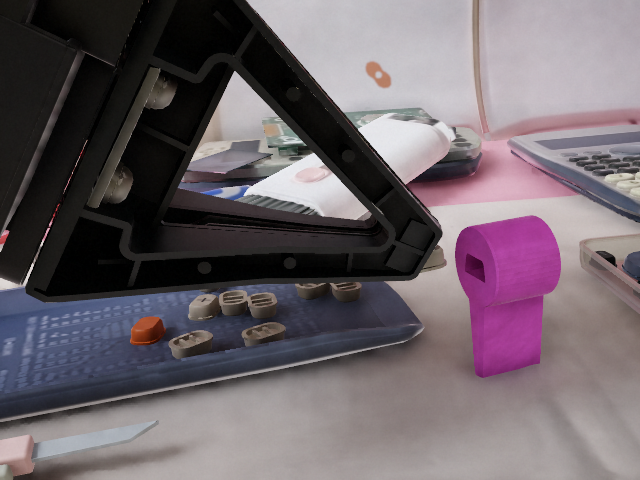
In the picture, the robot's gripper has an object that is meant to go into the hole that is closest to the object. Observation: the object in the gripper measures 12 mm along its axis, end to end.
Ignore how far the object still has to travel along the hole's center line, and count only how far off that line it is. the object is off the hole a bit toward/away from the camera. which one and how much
away, 2 mm

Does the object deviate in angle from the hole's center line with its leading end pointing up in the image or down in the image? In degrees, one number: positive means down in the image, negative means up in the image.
-1

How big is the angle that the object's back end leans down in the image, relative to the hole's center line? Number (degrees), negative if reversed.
1

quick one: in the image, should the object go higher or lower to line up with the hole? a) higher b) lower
b

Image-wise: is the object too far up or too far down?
Too far up

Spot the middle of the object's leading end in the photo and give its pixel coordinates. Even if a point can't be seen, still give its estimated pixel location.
(442, 252)

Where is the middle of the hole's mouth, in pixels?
(474, 267)

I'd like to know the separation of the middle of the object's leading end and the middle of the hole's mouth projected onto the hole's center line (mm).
6 mm

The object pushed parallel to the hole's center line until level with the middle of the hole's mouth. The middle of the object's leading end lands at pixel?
(466, 247)
